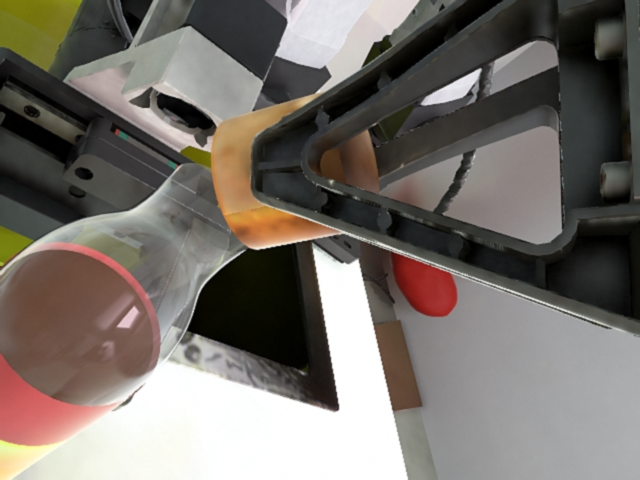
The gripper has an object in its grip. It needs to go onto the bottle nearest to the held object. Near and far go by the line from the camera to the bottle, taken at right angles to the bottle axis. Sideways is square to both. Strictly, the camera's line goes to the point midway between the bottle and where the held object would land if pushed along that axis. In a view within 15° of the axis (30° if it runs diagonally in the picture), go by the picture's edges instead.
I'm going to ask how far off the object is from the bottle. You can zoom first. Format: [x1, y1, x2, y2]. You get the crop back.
[160, 0, 480, 320]
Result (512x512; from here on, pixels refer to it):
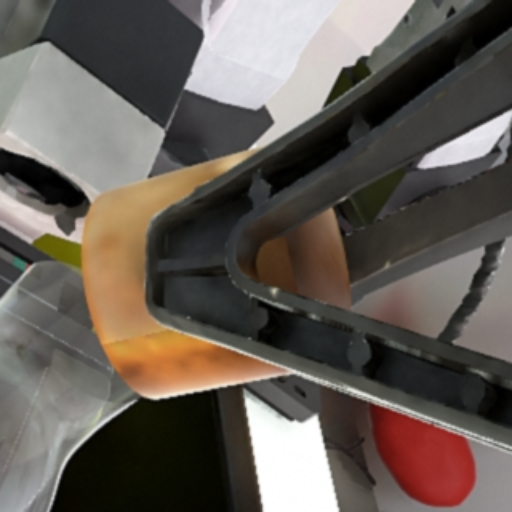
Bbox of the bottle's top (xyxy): [17, 260, 153, 403]
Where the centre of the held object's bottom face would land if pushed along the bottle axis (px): (98, 330)
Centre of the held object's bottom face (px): (140, 294)
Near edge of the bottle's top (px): (49, 364)
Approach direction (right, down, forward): [-0.71, 0.52, 0.47]
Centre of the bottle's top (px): (88, 330)
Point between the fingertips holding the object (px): (208, 297)

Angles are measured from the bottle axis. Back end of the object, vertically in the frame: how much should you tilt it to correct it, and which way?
24°, up

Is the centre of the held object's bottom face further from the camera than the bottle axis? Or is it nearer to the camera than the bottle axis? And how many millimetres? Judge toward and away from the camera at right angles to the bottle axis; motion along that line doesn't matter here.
2 mm further

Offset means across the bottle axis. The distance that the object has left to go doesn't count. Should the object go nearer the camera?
Yes
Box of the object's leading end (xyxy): [81, 189, 188, 399]
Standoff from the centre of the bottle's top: 10 mm
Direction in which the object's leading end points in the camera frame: [-0.92, 0.17, 0.35]

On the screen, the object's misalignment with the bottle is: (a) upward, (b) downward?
(b) downward

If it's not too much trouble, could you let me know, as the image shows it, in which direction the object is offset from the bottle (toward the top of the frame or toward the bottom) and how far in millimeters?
Toward the bottom of the frame, 1 mm
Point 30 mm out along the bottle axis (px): (224, 212)
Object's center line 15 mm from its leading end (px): (230, 273)
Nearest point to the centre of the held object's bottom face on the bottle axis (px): (130, 293)
